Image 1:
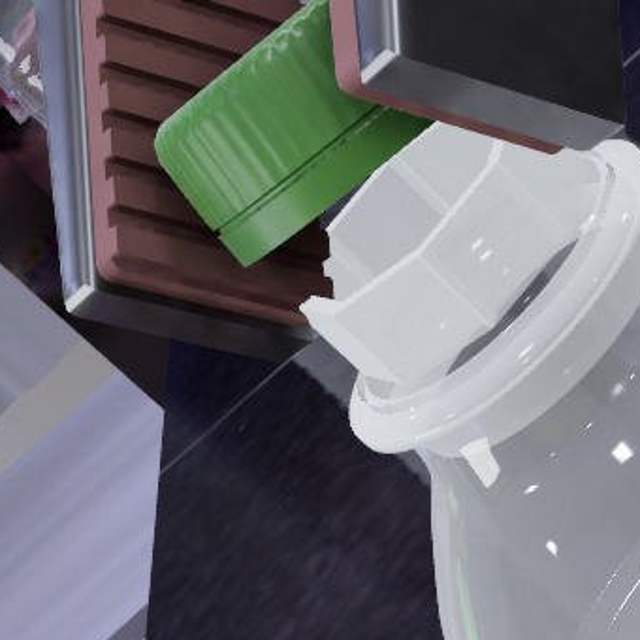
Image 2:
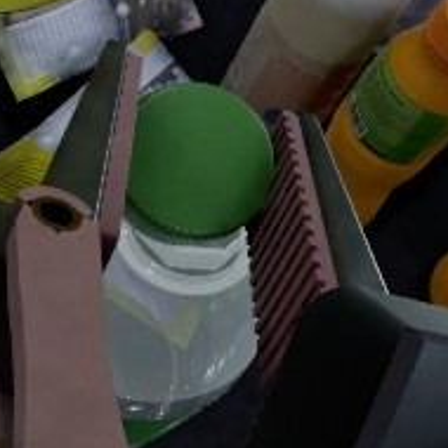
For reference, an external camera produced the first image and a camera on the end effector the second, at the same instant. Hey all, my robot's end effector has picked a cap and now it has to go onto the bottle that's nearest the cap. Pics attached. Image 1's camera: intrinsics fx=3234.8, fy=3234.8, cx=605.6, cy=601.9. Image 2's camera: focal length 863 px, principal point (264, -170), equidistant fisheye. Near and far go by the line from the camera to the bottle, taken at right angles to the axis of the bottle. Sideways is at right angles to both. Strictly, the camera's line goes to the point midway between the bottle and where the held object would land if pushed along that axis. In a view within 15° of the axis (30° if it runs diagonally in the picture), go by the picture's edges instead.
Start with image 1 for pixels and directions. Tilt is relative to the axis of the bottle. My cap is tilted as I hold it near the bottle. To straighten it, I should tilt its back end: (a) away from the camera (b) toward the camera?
b

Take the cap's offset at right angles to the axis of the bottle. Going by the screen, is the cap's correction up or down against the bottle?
The correction is down on the screen.

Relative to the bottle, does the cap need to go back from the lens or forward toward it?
Back from the lens, 5.7 mm.

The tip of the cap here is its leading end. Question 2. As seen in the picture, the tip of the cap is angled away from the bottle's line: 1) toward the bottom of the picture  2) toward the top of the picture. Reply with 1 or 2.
1

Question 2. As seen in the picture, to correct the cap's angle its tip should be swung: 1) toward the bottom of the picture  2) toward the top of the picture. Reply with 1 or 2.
2
